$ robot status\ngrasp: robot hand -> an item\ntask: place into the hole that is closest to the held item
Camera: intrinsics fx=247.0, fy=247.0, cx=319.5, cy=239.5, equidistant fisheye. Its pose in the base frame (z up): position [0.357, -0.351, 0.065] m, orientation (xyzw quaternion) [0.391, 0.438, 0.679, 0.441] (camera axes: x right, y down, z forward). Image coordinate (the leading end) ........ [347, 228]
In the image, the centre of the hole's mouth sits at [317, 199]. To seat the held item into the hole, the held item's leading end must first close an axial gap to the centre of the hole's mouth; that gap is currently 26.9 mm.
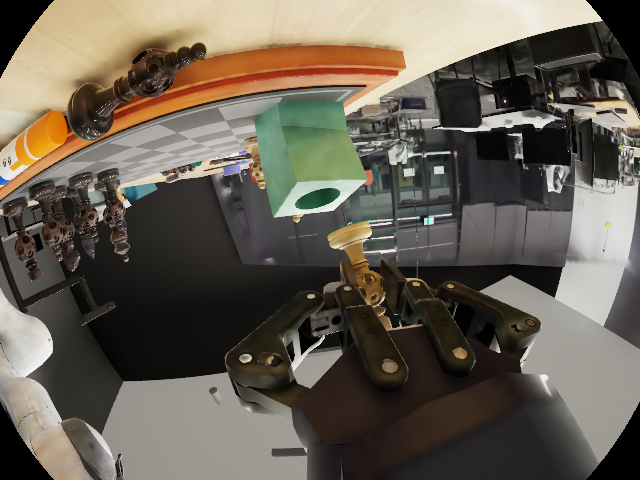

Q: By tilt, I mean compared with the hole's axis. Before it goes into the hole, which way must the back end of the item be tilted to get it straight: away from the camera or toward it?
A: The back end must be tilted 3° toward the camera.

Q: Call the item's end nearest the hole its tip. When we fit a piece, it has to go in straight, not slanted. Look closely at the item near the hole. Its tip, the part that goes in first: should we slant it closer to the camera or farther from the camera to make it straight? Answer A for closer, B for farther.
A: B

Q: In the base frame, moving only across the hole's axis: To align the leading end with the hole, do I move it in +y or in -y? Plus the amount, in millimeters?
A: -y, 12.5 mm

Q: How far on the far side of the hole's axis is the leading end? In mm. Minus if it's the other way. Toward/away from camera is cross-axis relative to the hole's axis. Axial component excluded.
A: -0.9

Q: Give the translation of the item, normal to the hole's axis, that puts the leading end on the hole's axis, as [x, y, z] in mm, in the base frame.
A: [4.6, -12.5, 2.8]

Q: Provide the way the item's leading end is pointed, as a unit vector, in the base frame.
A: [0.48, -0.03, -0.88]
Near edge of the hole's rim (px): [313, 190]
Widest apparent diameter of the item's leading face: 43 px
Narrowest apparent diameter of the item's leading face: 7 px
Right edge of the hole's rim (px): [340, 192]
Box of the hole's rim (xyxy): [294, 188, 340, 209]
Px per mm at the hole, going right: 1.4
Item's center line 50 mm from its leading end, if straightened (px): [370, 298]
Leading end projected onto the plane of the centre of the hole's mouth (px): [335, 193]
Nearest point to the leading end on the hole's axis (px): [328, 234]
